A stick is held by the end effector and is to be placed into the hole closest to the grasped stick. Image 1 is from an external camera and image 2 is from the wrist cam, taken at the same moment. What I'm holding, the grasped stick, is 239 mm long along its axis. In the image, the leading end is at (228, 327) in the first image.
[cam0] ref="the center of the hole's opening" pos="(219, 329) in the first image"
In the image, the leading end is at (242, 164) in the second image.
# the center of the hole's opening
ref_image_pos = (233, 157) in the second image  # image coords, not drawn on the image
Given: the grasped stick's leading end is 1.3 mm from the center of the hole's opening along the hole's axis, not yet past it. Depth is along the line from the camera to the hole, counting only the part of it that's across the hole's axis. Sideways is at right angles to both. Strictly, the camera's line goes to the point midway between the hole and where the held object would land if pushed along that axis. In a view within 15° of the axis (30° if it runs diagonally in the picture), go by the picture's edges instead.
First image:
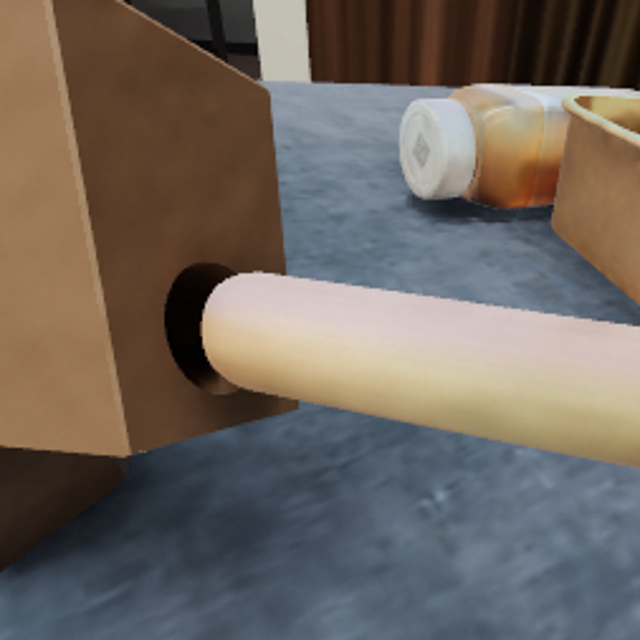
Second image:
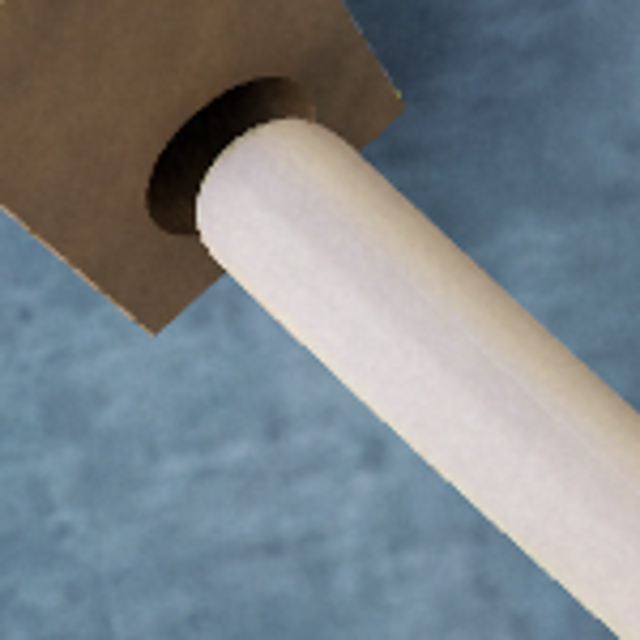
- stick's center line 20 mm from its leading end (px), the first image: (364, 350)
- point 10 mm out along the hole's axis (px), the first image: (283, 329)
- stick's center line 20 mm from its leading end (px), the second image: (405, 310)
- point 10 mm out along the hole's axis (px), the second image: (306, 226)
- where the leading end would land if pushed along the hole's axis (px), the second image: (232, 155)
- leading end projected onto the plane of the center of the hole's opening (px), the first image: (219, 327)
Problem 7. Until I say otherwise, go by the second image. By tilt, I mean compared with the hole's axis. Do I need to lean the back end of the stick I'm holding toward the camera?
Yes.
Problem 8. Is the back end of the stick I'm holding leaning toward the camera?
No.
